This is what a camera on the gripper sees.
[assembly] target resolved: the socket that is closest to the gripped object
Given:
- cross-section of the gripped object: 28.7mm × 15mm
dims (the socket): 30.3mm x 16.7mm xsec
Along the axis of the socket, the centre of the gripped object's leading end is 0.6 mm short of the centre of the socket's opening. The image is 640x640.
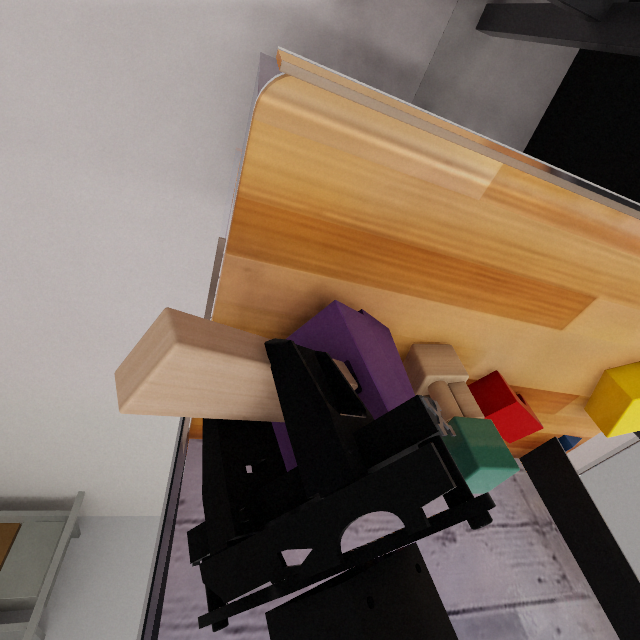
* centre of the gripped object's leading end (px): [330, 392]
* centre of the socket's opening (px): [330, 391]
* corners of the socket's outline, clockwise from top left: [302, 391], [348, 359], [362, 390], [313, 422]
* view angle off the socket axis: 35 degrees
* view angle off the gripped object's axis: 35 degrees
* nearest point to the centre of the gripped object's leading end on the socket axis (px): [329, 391]
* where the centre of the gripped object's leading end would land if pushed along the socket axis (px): [330, 393]
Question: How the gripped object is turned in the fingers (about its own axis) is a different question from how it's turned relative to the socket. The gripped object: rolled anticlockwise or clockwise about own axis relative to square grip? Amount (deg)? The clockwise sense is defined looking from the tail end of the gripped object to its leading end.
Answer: 8 degrees anticlockwise
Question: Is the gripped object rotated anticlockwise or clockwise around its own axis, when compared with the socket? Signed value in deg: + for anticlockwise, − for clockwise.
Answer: 9
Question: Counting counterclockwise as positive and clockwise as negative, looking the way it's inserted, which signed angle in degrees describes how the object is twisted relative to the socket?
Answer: 9°
